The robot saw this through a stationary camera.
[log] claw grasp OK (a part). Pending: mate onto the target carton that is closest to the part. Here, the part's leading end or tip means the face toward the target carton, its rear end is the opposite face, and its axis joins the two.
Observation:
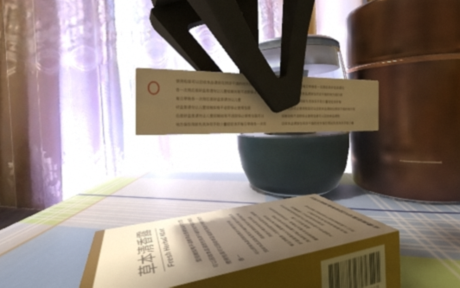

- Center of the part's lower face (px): (257, 130)
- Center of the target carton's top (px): (238, 230)
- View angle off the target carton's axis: 64.7 degrees
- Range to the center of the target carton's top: 14.6 cm
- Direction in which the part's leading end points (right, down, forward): [0.00, 1.00, 0.00]
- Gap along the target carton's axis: 49.8 mm
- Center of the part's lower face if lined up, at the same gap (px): (234, 133)
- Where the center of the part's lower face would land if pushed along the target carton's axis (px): (262, 223)
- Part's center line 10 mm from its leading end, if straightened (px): (257, 111)
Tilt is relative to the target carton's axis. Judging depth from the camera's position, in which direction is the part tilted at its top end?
Away from the camera's position
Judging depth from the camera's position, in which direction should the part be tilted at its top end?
Toward the camera's position
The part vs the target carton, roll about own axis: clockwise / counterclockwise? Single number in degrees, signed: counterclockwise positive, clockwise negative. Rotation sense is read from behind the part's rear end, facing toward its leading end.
-0.1
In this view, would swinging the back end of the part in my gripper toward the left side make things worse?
No
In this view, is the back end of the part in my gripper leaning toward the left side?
No
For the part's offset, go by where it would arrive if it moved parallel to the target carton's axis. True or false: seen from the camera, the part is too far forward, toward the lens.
False
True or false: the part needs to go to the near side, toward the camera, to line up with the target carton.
True
